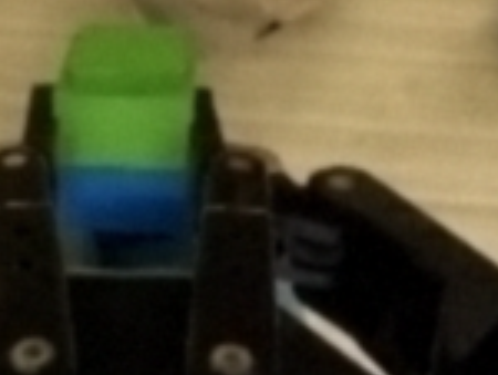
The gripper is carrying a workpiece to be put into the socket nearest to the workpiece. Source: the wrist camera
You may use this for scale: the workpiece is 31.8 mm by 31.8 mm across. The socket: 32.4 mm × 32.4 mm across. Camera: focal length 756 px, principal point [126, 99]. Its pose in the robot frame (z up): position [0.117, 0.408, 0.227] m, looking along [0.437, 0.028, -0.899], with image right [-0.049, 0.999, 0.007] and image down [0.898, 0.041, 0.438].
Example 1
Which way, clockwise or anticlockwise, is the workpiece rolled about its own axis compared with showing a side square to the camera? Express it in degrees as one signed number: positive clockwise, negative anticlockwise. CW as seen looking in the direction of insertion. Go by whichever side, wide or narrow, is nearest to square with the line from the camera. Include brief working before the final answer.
Across its leading end, its midline runs from [70, 190] to [190, 196]
Square to the camera, that would run from [69, 194] to [190, 193]
So it's rolled about 5° clockwise
=> 5
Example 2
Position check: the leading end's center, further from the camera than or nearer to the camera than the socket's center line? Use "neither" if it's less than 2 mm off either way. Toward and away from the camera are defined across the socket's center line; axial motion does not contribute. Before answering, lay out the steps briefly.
Leading end at [129, 193], socket at [140, 227]
Gap along the axis ≈ 11.6 mm
Pushed straight in, it lands at [139, 228]
Its miss has a component of 0.8 px nearer to the camera
Scale that way ≈ 2.14 px/mm
Offset = 0.8 / 2.14 = 0.4 mm
=> neither
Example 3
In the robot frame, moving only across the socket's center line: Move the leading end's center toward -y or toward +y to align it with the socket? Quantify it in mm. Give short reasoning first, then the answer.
Move to the right ≈ 0.5 mm, along [-0.27, 0.96, -0.13]
Move further from the camera ≈ 0.4 mm, along [0.03, -0.12, -0.99]
y: 0.5 × 0.96 + 0.4 × -0.12 = 0.4 mm
=> 0.4 mm +y
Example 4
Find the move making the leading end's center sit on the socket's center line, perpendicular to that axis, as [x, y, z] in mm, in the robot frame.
[-0.1, 0.5, -0.4]
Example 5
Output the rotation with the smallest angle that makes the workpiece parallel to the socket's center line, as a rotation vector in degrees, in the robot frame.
[1, -4, 12]
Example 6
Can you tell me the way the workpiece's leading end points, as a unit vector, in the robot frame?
[1.00, 0.06, -0.06]
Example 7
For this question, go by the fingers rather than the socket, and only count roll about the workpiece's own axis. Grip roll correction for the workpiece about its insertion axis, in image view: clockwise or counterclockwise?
counterclockwise
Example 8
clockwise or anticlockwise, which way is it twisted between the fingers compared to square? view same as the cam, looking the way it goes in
clockwise
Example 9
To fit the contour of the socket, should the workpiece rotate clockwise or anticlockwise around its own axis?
anticlockwise
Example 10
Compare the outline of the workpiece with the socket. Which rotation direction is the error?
Clockwise
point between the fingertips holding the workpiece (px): [124, 119]
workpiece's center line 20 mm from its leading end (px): [129, 129]
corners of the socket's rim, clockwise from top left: [84, 205], [193, 183], [206, 253], [80, 277]
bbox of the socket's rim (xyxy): [80, 183, 206, 277]
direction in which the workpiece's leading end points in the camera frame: [0.01, 0.87, 0.49]
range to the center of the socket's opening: 20.8 cm
